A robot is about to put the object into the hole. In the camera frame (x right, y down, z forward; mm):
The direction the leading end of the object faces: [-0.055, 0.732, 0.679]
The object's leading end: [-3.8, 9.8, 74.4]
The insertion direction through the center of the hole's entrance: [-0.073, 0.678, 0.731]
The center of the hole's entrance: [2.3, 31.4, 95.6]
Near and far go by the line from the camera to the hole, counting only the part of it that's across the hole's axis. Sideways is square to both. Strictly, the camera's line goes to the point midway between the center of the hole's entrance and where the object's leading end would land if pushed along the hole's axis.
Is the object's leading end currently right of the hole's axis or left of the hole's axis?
Left
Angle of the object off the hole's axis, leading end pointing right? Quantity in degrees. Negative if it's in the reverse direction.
1
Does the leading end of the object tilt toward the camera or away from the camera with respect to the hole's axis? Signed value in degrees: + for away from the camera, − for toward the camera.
-4
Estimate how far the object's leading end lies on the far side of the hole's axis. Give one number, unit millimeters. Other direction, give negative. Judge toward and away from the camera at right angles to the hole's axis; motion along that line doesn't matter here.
0.6
